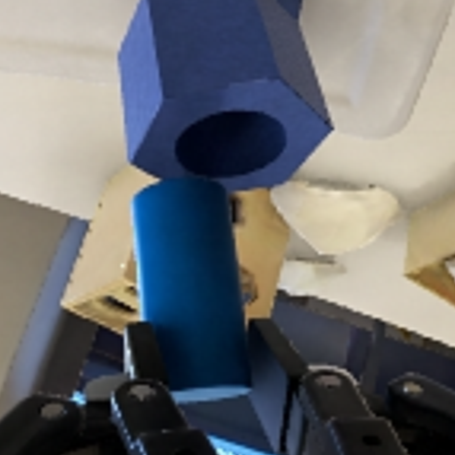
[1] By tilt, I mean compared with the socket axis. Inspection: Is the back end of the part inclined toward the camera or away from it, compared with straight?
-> The back end is inclined 6° away from the camera.

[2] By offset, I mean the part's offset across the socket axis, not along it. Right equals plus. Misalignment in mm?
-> -18 mm

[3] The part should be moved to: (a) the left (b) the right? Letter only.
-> b

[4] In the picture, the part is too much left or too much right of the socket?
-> Too much left

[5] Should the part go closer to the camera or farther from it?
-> Closer

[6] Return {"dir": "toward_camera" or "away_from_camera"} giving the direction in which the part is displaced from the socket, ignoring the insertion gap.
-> {"dir": "away_from_camera"}

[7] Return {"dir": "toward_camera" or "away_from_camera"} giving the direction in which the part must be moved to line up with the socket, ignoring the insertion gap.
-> {"dir": "toward_camera"}
